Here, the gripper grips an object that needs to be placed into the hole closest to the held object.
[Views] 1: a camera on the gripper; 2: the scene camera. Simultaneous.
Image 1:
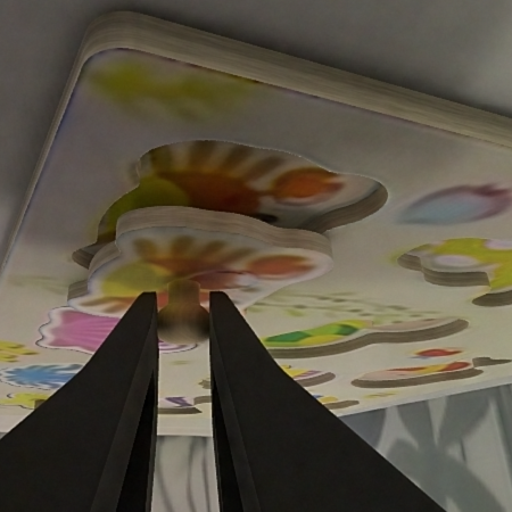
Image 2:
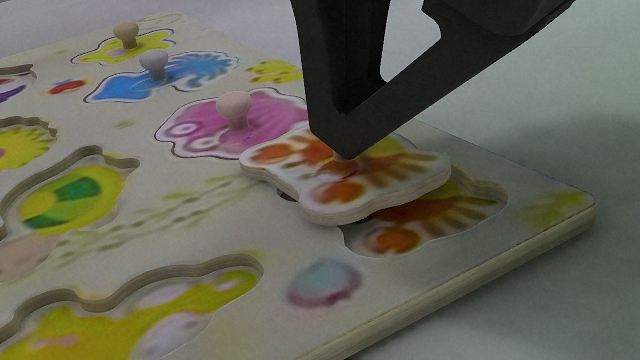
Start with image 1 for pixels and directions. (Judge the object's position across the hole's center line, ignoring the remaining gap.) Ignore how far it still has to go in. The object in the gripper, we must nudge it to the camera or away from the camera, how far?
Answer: To the camera, 17.8 mm.
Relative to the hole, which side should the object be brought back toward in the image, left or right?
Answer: Right
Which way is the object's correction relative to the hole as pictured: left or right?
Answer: Right
